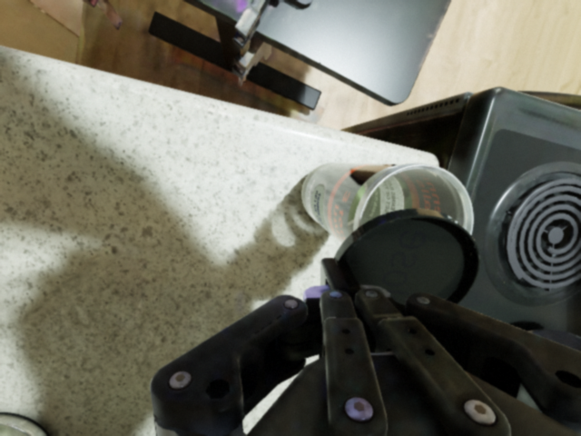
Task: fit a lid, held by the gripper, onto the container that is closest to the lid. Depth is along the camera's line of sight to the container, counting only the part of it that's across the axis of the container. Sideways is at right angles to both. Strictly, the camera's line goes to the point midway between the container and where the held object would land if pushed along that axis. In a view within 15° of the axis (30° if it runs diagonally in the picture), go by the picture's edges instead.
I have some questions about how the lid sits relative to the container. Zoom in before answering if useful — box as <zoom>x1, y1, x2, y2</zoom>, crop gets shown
<zoom>200, 100, 530, 430</zoom>
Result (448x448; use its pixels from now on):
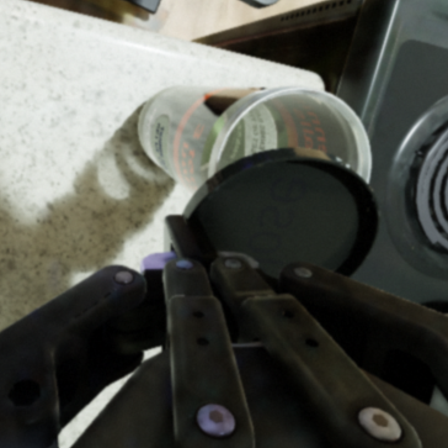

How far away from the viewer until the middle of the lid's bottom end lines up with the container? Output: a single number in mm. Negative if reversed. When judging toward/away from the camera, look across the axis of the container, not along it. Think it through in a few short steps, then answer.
Leading end at x=271, y=231, container at x=294, y=173
Gap along the axis ≈ 20.9 mm
Pushed straight on, it lands at x=249, y=215
Its miss has a component of 18.6 px toward the viewer
Scale that way ≈ 2.03 px/mm
Offset = 18.6 / 2.03 = 9.2 mm
Answer: 9.2

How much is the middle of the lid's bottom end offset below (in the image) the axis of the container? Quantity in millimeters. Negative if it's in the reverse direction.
25.9

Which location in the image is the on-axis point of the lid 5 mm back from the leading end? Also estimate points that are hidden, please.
x=275, y=239

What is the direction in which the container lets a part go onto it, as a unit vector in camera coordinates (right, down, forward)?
[-0.14, -0.18, 0.97]

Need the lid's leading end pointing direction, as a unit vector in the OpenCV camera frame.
[-0.04, -0.50, 0.87]

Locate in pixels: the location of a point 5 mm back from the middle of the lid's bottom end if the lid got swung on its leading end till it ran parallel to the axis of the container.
x=277, y=235

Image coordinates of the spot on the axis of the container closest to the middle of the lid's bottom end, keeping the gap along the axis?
x=322, y=184
